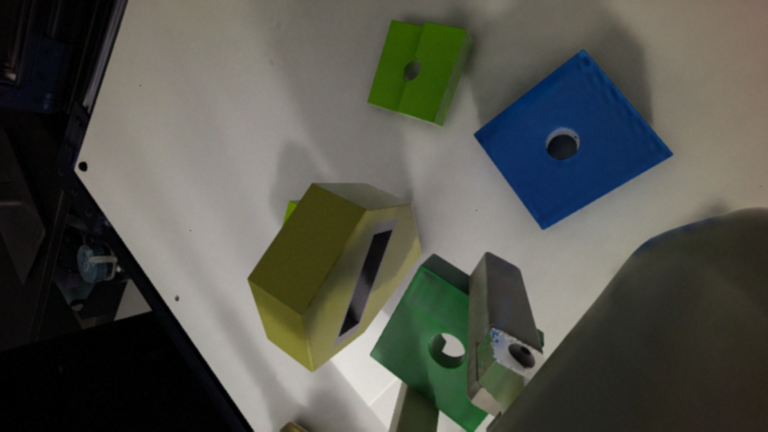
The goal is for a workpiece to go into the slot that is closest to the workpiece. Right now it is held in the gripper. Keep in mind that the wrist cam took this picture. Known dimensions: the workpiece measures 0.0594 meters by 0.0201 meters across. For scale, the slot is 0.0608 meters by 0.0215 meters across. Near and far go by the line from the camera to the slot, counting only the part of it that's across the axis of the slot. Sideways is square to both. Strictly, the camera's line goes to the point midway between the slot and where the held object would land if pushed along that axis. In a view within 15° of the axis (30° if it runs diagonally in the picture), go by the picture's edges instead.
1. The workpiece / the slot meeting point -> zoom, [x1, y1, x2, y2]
[290, 170, 510, 390]
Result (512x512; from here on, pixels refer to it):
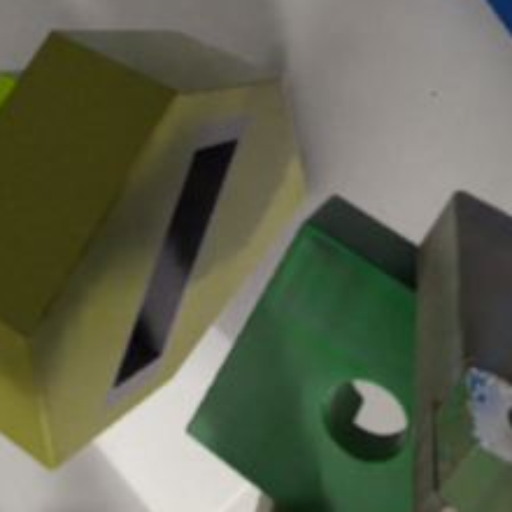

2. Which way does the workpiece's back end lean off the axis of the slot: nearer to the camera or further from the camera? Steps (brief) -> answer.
If it were straight, the workpiece would be seen about 77° from end-on
It's seen about 84° from end-on
Its back end leans 84 - 77 = 7° further from the camera, so its leading end points nearer to the camera
Answer: Further

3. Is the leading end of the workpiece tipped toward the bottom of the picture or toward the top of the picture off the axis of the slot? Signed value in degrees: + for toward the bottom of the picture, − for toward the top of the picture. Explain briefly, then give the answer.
Leading end at (258, 312)
30 mm back along its center line: (376, 396)
If it were straight, that would be at (383, 385)
The difference has a component of 13.0 px toward the bottom of the picture
At about 4.94 px/mm, that's 13.0 / 4.94 = 2.6 mm
Its back end leans asin(2.6 / 30) = 5° that way, so its leading end points toward the top of the picture
Answer: -5

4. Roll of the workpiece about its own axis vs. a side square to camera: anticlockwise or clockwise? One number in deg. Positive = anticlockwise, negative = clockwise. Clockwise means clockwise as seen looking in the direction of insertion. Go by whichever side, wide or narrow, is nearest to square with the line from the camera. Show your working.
Across its leading end, its midline runs from (203, 409) to (319, 204)
Square to the camera, that would run from (180, 431) to (331, 201)
So it's rolled about 32° anticlockwise
Answer: 32

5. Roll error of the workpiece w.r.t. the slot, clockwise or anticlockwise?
Anticlockwise

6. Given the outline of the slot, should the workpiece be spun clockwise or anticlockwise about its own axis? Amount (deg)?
Clockwise, 3 deg

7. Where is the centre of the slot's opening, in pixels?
(176, 262)

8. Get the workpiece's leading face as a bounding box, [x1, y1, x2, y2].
[183, 191, 333, 432]

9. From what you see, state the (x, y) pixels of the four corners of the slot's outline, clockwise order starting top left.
(195, 150), (239, 138), (160, 356), (112, 390)

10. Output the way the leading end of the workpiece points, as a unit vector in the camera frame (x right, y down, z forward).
[-0.81, -0.51, 0.28]

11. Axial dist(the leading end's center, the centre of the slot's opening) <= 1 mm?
No

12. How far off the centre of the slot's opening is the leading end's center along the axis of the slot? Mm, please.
22.4 mm

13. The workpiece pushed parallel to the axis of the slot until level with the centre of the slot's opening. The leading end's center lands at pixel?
(175, 264)

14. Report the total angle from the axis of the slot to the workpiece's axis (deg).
9 deg
